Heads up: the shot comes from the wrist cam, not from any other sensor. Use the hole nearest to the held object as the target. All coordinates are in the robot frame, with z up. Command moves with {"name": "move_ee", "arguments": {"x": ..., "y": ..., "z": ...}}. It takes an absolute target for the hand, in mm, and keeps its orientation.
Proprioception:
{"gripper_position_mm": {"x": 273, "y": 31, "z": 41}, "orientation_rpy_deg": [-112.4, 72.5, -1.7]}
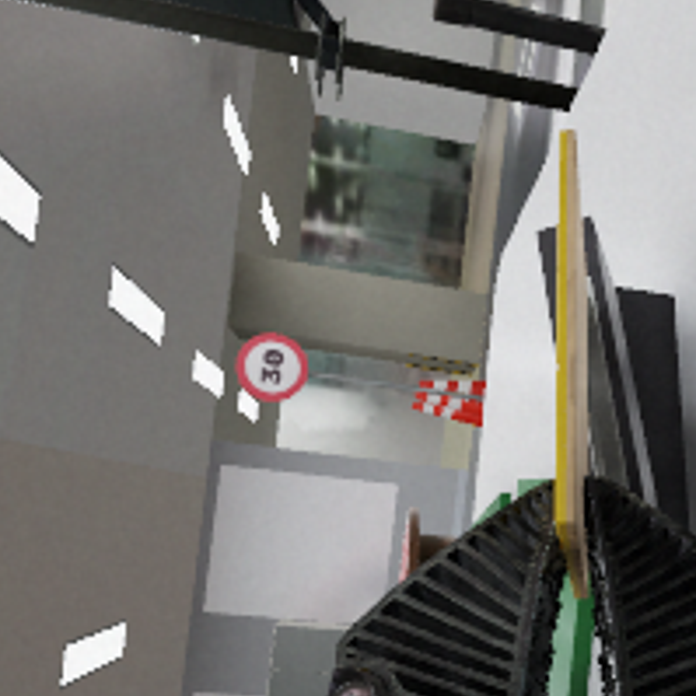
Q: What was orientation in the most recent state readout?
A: [-112.4, 72.5, -1.7]
